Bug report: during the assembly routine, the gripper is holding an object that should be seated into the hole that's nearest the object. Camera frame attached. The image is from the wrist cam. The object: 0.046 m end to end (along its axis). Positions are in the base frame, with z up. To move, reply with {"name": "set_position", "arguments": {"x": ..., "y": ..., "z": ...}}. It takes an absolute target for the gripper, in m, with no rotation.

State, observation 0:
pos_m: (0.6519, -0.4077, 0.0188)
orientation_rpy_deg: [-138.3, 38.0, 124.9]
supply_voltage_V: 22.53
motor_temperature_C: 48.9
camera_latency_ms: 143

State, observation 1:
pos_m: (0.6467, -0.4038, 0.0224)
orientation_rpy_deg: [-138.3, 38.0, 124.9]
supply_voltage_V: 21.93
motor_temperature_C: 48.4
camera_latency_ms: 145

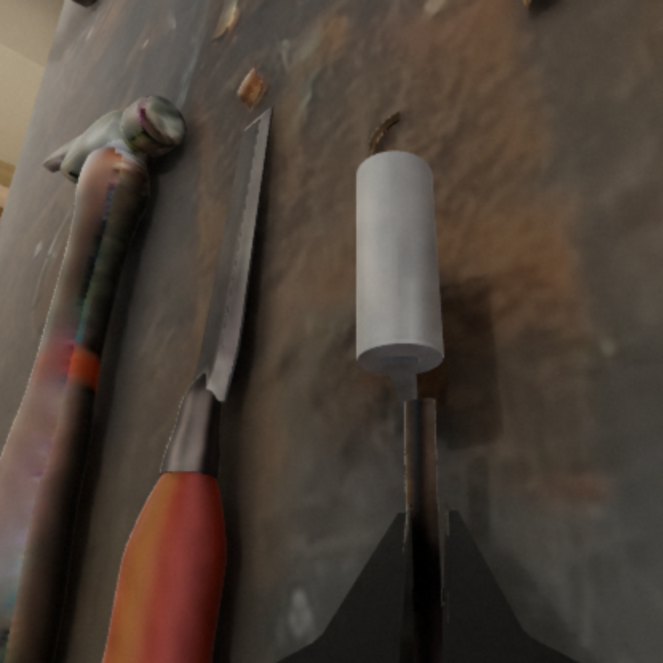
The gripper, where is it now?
(0.6467, -0.4038, 0.0224)
